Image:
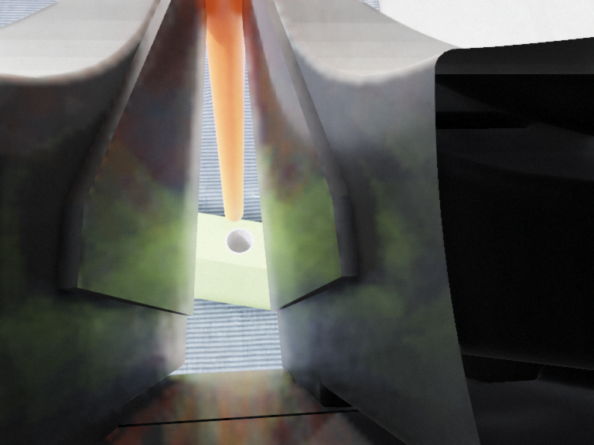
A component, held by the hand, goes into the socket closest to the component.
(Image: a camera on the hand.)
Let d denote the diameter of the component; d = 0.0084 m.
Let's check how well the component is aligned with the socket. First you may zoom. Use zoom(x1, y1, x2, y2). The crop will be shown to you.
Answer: zoom(170, 150, 290, 270)
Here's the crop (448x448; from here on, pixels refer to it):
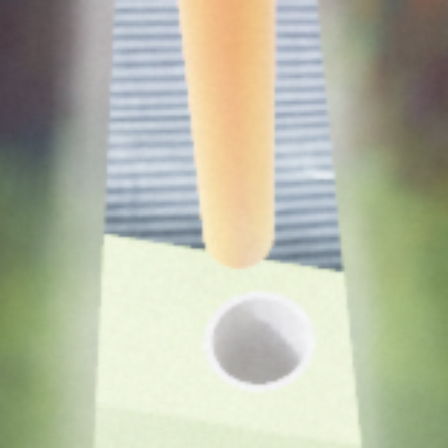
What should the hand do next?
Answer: Tilt the component's top 13° to the far side, pivoting on its leading end. Shift the component 1.6 mm right and 2.7 mm to the near side. Then slide it straight in.
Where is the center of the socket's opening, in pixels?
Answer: x=259, y=340
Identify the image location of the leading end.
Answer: x=238, y=236
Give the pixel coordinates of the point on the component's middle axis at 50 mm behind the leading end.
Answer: x=231, y=97
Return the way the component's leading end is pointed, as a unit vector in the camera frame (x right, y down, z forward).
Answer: [-0.10, 0.26, 0.96]
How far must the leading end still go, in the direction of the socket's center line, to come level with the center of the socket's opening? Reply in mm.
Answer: 24.0 mm
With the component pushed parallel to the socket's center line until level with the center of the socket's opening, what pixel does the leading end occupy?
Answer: x=246, y=323
